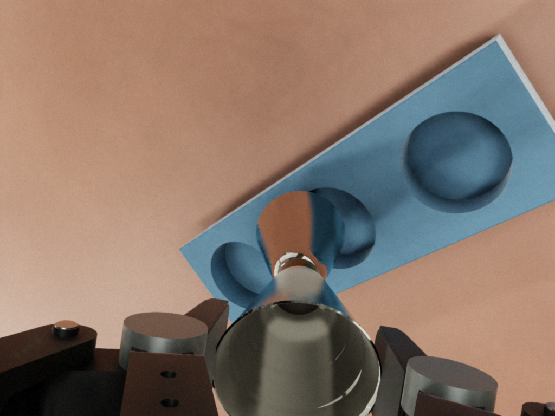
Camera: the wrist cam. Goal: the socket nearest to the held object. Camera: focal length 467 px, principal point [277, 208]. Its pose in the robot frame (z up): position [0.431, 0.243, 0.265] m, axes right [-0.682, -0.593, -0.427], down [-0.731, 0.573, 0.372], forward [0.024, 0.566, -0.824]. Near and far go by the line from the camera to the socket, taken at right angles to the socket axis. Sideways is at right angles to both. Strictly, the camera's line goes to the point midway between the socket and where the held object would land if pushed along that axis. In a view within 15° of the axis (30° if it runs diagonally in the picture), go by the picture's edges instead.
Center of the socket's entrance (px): [331, 229]
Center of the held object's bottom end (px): [300, 233]
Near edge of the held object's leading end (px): [326, 198]
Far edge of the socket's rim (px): [307, 256]
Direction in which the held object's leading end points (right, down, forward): [0.06, -0.28, 0.96]
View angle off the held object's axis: 20 degrees
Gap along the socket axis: 17.3 mm
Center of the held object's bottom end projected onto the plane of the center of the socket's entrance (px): [312, 220]
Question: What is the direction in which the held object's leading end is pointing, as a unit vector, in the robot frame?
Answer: [0.19, 0.35, -0.92]
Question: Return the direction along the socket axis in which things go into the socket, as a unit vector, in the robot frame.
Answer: [0.00, 0.00, -1.00]
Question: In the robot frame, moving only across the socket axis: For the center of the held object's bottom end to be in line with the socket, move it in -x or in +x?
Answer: -x
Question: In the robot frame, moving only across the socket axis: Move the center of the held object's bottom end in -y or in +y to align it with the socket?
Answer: -y
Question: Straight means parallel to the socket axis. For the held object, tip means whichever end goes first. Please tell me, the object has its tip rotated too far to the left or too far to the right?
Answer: Too far to the left.
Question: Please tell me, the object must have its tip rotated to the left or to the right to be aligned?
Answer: To the right.
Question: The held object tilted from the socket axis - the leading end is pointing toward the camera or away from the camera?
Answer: Away
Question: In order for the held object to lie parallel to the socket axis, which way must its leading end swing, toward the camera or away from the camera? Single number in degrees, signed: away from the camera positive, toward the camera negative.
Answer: -19
